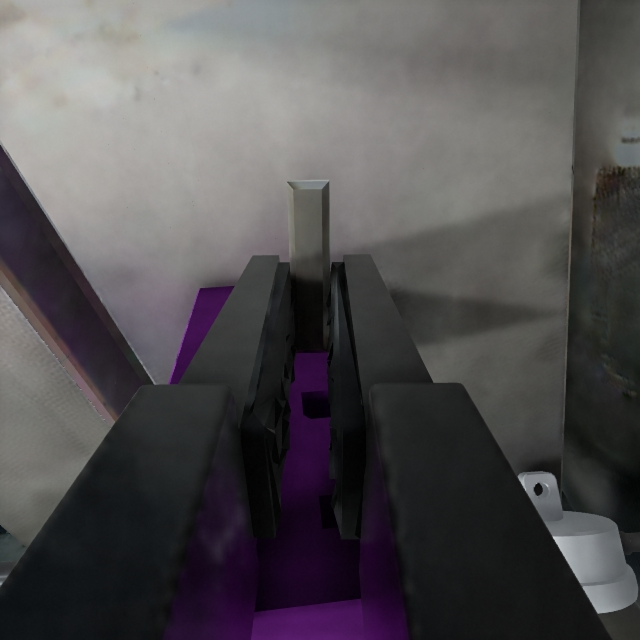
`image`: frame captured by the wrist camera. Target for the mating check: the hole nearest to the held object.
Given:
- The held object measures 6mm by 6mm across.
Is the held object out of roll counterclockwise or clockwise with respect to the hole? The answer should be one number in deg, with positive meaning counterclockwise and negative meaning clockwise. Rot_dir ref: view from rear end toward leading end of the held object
-8

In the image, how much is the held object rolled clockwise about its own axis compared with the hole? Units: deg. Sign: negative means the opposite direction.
8

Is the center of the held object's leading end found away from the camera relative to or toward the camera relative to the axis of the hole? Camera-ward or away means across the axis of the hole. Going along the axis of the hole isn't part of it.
toward

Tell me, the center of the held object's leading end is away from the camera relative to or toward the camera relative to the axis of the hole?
toward

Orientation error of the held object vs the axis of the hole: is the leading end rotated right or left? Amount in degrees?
1 degree left

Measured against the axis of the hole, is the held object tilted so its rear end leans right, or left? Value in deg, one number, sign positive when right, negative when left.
1

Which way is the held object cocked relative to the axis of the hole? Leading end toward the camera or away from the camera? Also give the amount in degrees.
10 degrees toward

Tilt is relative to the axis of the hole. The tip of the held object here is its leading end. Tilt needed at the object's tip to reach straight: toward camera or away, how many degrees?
Away, 10°
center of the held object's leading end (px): [312, 347]
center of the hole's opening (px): [322, 403]
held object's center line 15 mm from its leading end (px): [310, 259]
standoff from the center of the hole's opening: 16.7 mm
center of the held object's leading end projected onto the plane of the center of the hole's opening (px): [315, 421]
